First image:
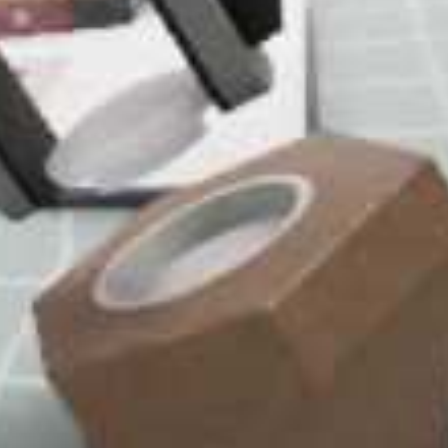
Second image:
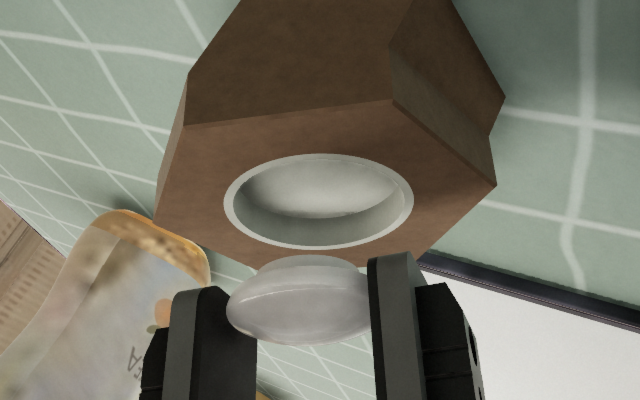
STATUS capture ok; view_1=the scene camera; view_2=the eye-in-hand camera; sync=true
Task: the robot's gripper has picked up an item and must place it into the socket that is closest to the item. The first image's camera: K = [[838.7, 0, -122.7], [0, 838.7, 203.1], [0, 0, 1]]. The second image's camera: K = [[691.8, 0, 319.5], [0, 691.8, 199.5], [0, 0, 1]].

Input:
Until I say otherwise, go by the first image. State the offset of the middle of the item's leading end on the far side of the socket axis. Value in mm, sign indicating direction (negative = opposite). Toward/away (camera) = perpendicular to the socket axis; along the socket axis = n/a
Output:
-2.7

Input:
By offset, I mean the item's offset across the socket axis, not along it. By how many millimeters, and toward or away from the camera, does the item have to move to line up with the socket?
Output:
2.7 mm away from the camera.

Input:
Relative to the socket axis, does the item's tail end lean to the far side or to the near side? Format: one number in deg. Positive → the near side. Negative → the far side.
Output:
-1

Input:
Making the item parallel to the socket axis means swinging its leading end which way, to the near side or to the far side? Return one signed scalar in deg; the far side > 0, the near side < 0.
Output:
+1

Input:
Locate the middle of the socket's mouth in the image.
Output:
[195, 239]

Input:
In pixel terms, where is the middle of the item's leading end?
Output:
[151, 158]

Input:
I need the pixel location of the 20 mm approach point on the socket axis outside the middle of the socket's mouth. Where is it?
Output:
[130, 137]

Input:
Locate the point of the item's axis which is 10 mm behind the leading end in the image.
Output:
[117, 105]

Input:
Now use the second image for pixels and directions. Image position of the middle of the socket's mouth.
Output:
[318, 207]

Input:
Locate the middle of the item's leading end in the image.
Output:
[308, 277]

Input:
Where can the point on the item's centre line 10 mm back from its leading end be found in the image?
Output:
[309, 329]

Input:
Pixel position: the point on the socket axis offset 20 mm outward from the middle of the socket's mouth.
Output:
[321, 301]

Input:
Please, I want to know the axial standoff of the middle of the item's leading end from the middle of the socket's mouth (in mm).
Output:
15.9

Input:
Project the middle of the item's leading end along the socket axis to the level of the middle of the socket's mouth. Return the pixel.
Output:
[306, 203]

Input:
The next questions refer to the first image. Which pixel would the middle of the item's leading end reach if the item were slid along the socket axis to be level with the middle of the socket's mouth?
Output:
[204, 241]

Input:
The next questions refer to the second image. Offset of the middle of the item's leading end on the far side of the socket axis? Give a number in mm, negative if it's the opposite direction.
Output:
-1.7

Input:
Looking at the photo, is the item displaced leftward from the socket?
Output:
Yes

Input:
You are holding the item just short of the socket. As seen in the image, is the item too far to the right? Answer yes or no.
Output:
No
